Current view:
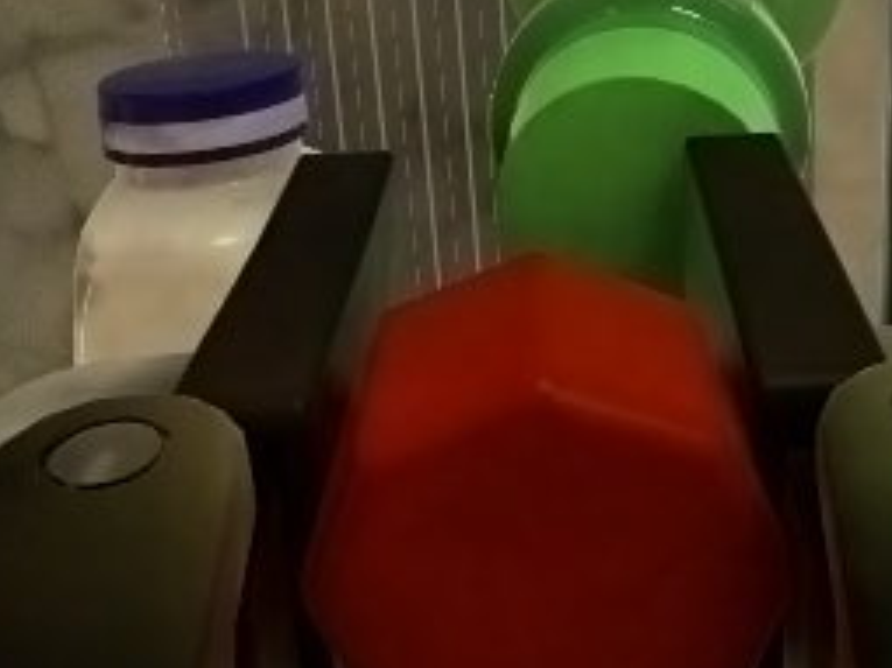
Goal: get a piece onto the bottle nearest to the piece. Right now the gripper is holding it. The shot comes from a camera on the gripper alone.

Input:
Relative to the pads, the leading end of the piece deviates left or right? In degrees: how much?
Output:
0.5° left
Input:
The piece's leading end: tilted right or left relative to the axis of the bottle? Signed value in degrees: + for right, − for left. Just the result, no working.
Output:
-7.3
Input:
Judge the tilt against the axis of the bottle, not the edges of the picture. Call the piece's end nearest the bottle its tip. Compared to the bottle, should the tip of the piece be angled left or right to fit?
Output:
Right.
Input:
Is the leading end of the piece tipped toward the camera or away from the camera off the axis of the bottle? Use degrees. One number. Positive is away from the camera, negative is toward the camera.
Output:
1.9
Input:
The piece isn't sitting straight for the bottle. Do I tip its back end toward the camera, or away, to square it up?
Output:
Away
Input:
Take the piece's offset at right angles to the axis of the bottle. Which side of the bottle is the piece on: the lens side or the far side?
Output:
the far side
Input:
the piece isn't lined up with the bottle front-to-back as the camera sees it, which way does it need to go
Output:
forward, toward the camera
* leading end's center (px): (546, 447)
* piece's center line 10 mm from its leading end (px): (547, 560)
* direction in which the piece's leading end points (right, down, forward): [-0.02, -0.30, 0.95]
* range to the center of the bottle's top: 10.3 cm
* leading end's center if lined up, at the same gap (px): (605, 416)
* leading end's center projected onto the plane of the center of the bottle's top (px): (592, 236)
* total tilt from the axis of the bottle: 7.5°
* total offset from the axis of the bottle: 4.1 mm
